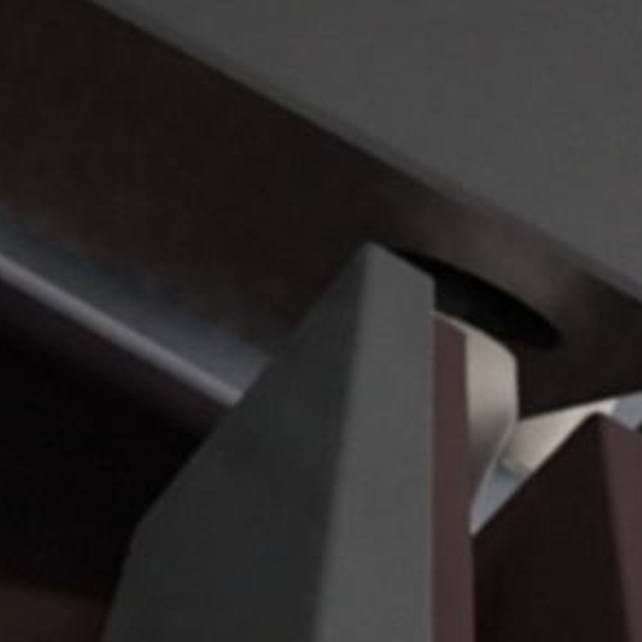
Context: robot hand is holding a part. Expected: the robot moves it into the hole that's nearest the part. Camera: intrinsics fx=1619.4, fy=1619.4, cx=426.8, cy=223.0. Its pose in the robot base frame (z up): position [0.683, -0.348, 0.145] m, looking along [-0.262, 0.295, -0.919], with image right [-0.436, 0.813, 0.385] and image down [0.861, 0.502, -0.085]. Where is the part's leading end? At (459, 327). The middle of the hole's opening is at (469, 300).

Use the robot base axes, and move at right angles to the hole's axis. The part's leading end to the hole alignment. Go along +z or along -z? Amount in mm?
-z, 1.7 mm

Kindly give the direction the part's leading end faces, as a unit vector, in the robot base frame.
[-1.00, -0.01, -0.01]

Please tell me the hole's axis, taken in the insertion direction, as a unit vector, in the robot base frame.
[-1.00, 0.00, 0.00]

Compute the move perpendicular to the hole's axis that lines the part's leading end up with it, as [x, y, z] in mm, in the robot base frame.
[0.0, 0.5, -1.7]

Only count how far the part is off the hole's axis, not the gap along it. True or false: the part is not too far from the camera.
True
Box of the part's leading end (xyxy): [392, 291, 527, 362]
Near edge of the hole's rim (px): (481, 277)
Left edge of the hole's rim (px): (375, 254)
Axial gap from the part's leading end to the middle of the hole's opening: 2.0 mm
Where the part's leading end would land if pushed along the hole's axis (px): (475, 294)
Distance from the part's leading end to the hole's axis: 1.8 mm
